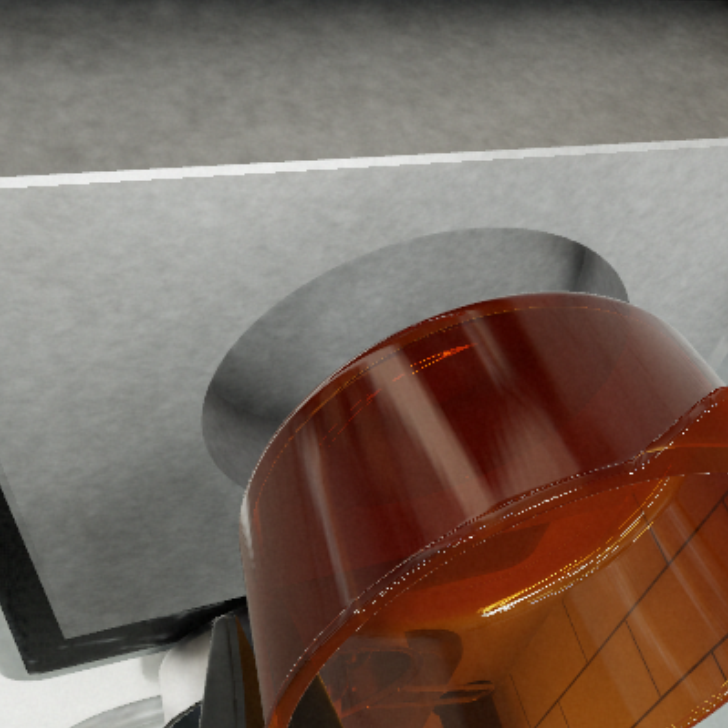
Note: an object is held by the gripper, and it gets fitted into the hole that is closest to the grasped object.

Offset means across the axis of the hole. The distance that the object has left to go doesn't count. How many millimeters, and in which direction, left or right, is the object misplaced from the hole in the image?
3 mm, right

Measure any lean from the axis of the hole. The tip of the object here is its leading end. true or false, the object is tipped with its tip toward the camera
false

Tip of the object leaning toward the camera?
No

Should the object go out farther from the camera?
Yes

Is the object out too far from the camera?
No
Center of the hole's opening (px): (431, 389)
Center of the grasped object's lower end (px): (485, 477)
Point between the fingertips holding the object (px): (261, 633)
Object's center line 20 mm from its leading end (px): (529, 572)
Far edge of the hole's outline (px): (468, 481)
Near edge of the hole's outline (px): (373, 250)
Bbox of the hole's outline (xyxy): [201, 229, 629, 507]
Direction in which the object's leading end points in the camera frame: [-0.38, -0.66, 0.65]
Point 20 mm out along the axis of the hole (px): (464, 474)
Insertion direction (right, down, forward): [-0.37, -0.79, 0.50]
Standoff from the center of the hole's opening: 29 mm
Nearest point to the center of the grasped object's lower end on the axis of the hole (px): (480, 516)
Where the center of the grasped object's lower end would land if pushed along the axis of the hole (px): (432, 346)
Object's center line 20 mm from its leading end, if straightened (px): (528, 584)
